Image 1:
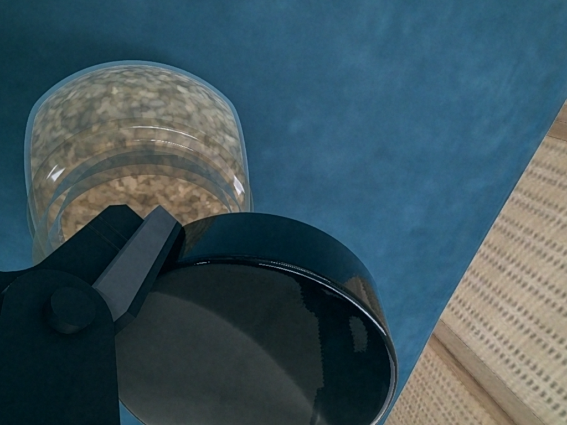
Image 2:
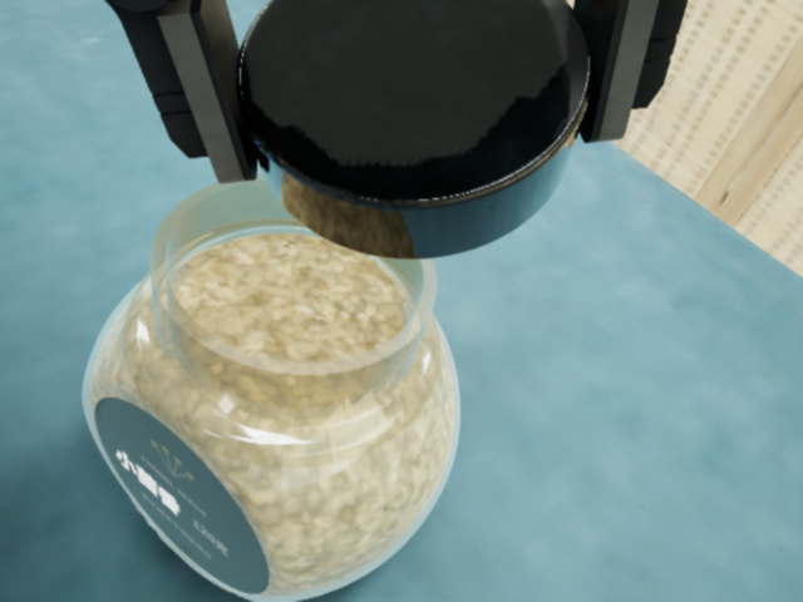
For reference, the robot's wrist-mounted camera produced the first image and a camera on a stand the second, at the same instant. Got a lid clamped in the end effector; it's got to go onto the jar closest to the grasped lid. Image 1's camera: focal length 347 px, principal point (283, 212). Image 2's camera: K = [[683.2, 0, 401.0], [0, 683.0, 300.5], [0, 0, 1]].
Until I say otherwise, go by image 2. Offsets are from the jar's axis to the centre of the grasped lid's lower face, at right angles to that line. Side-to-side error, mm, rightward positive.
17.8 mm

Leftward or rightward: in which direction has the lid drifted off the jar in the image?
Rightward

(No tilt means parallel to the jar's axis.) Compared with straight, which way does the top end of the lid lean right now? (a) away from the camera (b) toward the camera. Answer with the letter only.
b

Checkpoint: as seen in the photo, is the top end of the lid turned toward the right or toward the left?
left

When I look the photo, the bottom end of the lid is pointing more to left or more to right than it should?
right

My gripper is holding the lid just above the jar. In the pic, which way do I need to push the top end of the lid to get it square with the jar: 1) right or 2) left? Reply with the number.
1

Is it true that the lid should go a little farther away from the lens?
No
